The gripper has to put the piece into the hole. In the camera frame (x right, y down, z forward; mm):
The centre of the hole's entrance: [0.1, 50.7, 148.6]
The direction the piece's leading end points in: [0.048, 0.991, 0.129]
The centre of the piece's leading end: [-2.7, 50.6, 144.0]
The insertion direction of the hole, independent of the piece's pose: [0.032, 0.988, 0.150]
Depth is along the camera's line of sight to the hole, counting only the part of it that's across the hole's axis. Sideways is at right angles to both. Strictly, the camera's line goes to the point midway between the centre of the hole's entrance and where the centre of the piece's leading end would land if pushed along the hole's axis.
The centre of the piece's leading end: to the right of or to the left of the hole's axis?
Left
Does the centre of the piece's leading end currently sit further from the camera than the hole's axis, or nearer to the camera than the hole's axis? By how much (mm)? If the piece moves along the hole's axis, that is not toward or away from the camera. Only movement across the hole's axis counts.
4.5 mm nearer
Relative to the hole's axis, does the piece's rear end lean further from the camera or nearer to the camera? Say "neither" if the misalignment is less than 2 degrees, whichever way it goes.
neither
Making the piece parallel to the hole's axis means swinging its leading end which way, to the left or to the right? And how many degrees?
1 degree left
